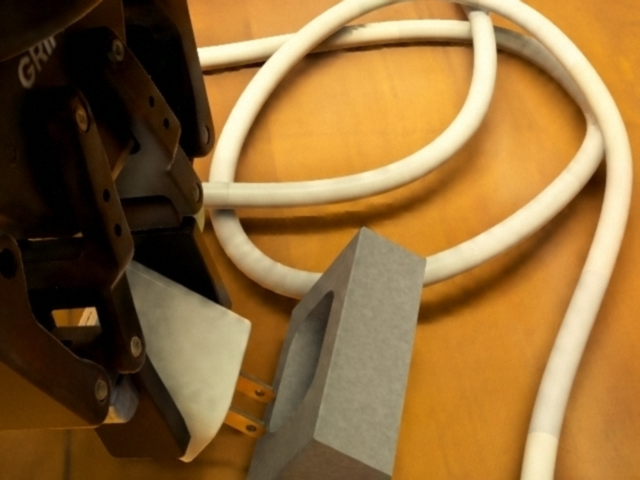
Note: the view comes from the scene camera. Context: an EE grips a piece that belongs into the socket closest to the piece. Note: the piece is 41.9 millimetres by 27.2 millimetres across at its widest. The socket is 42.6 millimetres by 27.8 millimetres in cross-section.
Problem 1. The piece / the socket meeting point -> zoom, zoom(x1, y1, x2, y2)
zoom(40, 120, 400, 480)
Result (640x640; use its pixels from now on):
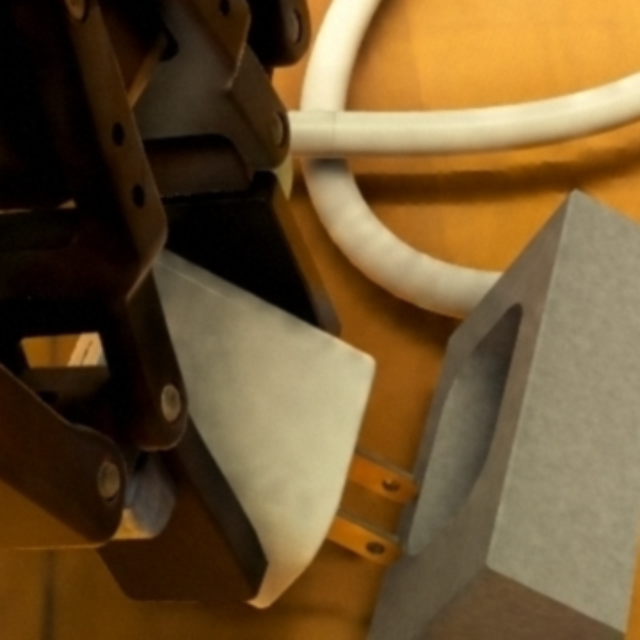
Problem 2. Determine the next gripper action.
Swing the piece's back end 3° away from the viewer, pivoting on its leading end. Shift the piece 0.0179 m toward the top of the picture and 0.0053 m toward the viewer. Then push it straight in.
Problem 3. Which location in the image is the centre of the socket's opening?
(465, 426)
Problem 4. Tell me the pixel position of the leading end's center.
(407, 524)
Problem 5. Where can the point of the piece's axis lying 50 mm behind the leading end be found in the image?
(126, 384)
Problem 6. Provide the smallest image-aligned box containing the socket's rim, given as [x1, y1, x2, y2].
[408, 303, 521, 554]
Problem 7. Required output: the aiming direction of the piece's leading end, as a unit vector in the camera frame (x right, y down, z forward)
[0.85, 0.47, 0.25]
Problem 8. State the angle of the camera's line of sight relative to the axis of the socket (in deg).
76°
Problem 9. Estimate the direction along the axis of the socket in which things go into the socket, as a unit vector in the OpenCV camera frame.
[0.87, 0.45, 0.21]
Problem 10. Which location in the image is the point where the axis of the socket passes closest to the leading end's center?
(464, 425)
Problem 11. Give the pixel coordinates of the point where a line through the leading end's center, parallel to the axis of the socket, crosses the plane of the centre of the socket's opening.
(408, 525)
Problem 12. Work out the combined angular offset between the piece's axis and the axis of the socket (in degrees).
3°
